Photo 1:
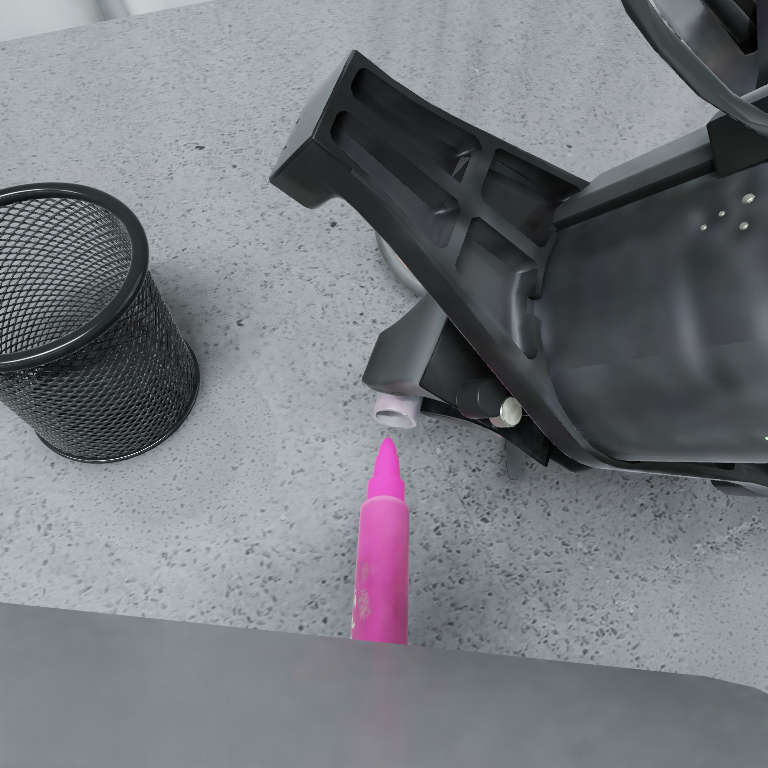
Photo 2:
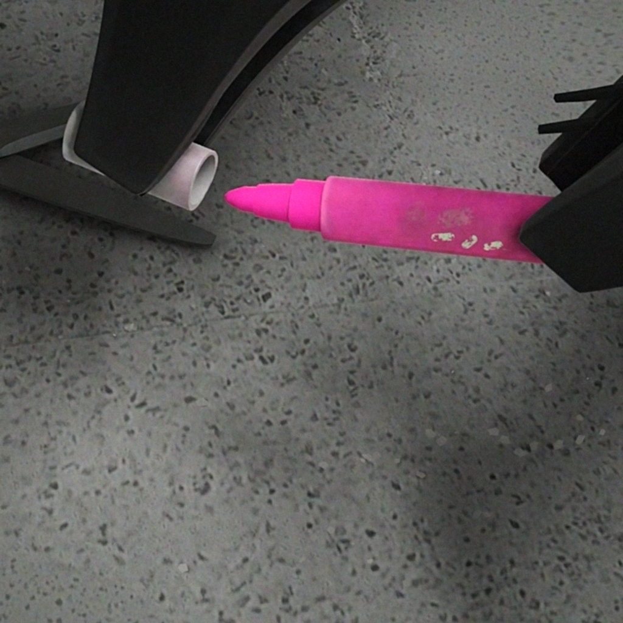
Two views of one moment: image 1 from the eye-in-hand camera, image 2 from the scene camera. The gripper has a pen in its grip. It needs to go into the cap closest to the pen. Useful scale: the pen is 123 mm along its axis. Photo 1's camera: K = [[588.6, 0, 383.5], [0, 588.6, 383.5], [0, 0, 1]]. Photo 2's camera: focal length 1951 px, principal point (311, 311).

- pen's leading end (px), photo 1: (388, 438)
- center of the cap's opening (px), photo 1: (393, 419)
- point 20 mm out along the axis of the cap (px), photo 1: (379, 475)
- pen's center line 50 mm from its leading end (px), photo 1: (381, 589)
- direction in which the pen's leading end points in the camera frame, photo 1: [0.04, -0.78, 0.62]
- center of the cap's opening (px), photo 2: (203, 179)
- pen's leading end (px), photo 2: (225, 197)
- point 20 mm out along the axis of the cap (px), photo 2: (279, 211)
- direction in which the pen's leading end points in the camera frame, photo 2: [-0.96, -0.11, 0.25]
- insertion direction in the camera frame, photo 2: [-0.90, -0.38, 0.21]
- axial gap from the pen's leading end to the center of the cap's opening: 6 mm
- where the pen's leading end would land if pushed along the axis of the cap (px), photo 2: (201, 187)
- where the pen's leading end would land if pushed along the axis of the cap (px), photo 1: (392, 421)

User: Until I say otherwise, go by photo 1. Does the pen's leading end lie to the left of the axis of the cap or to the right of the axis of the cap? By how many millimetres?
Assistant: 0 mm

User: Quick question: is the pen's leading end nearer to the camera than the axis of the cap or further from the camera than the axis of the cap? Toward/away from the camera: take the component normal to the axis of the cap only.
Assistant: further

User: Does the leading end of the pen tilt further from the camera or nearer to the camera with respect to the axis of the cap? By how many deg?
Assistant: further, 13°

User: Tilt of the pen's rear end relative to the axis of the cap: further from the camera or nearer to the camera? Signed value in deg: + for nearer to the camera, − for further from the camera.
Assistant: 13

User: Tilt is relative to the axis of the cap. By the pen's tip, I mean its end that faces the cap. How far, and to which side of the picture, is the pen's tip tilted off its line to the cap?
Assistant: 10° to the left

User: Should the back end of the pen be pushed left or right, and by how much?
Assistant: Left, 10°
